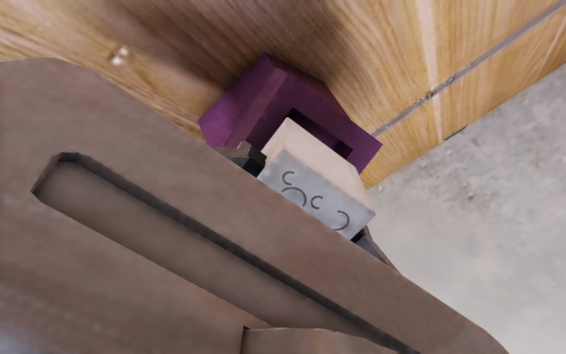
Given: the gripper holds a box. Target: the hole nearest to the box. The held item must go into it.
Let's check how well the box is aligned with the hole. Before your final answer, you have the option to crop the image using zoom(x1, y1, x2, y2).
zoom(130, 20, 400, 290)
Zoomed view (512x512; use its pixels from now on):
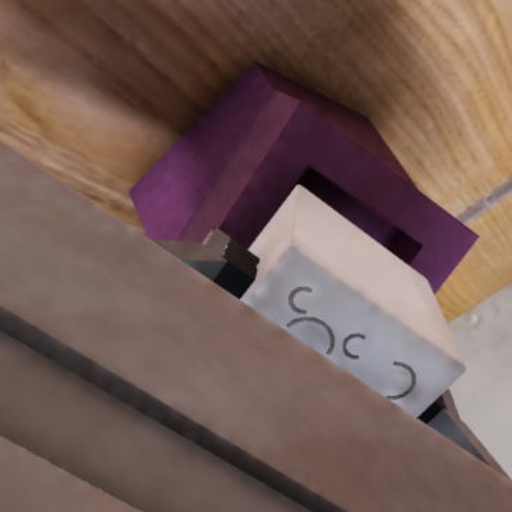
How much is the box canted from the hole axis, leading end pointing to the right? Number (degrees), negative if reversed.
17
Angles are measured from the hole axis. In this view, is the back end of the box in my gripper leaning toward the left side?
Yes
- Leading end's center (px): (314, 293)
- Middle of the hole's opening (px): (323, 272)
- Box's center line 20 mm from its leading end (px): (314, 321)
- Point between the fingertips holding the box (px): (319, 326)
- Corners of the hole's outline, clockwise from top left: (307, 164), (423, 245), (335, 362), (215, 301)
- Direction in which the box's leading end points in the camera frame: [0.04, -0.43, 0.90]
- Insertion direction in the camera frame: [-0.26, -0.42, 0.87]
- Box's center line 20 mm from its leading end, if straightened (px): (334, 320)
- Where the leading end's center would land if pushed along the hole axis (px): (300, 273)
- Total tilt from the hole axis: 17 degrees
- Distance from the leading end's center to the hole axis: 8.3 mm
